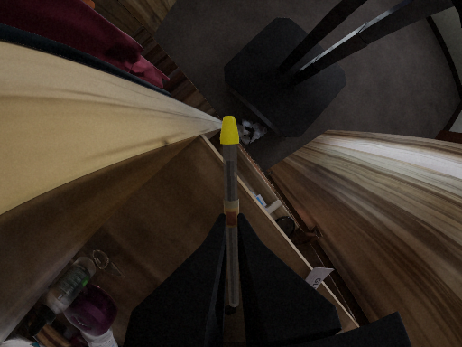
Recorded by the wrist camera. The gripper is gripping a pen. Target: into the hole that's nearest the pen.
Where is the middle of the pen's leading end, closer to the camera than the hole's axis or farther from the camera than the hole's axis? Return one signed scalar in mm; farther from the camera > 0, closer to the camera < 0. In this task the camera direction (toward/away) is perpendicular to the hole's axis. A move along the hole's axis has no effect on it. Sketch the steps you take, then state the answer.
Leading end at [234, 304], hole at [228, 310]
Gap along the axis ≈ 1.2 mm
Pushed straight in, it lands at [234, 305]
Its miss has a component of 4.6 px farther from the camera
Scale that way ≈ 1.02 px/mm
Offset = 4.6 / 1.02 = 4.5 mm
Answer: 4.5

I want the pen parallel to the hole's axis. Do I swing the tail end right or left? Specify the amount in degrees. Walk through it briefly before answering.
Leading end at [234, 304]
50 mm back along its center line: [232, 251]
If it were straight, that would be at [231, 251]
The difference has a component of 1.4 px right
At about 1.7 px/mm, that's 1.4 / 1.7 = 0.8 mm
Its tail end leans asin(0.8 / 50) = 1° that way, so its leading end points left
Answer: 1° left

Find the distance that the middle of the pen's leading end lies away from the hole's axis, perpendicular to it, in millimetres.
6.0
